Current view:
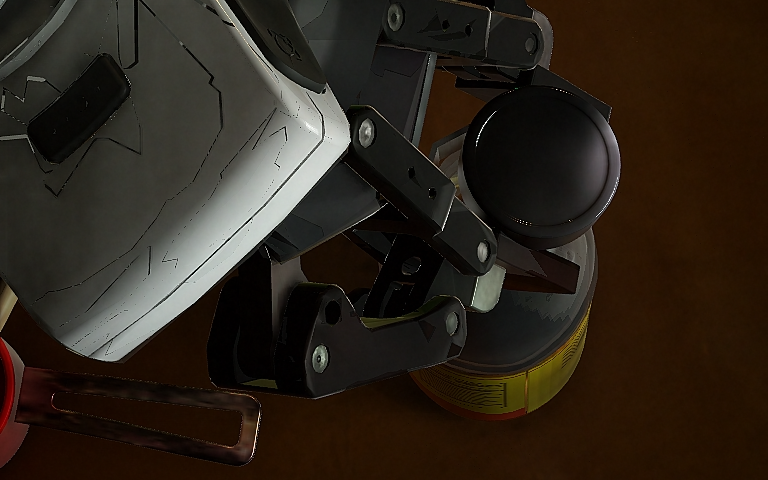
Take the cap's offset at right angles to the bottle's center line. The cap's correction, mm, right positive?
-12 mm
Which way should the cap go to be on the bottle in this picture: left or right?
left
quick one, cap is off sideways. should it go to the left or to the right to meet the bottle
to the left
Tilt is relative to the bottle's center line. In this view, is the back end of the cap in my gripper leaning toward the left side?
No
